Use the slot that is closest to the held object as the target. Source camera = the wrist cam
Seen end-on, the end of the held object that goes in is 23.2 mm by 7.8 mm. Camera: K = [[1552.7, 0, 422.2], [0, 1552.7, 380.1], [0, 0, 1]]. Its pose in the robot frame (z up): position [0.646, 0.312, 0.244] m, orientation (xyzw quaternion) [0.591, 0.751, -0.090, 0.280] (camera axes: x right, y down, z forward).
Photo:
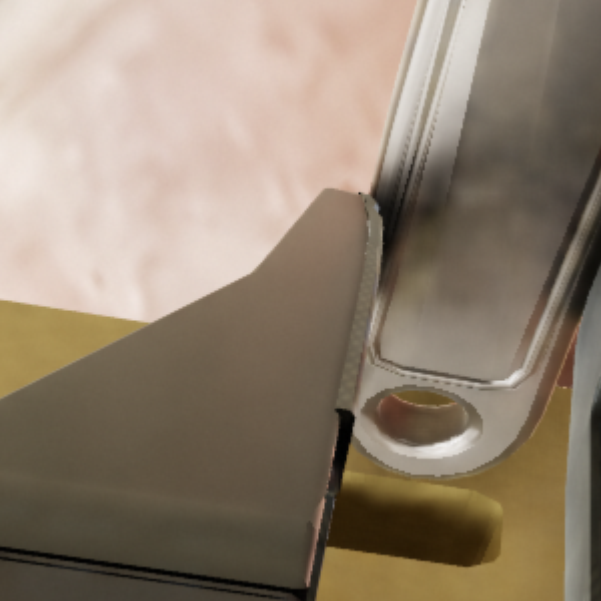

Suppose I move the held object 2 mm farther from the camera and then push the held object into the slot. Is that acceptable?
No. That move goes the wrong way. Tilt the held object's tail end 7 deg closer to the camera, pivoting on its leading end. Move the held object 2 mm closer to the camera. Then guide it straight in.
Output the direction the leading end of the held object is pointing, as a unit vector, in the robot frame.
[0.82, -0.35, -0.45]
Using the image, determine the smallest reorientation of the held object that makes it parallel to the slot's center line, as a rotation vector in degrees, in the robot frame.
[1, 7, -3]
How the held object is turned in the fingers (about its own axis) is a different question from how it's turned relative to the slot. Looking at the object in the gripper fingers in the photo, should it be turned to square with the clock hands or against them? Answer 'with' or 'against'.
against
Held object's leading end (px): (414, 460)
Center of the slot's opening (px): (397, 517)
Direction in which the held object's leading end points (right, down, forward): [-0.18, 0.59, 0.79]
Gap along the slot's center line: 11 mm
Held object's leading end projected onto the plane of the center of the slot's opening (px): (402, 500)
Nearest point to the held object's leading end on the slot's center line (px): (409, 477)
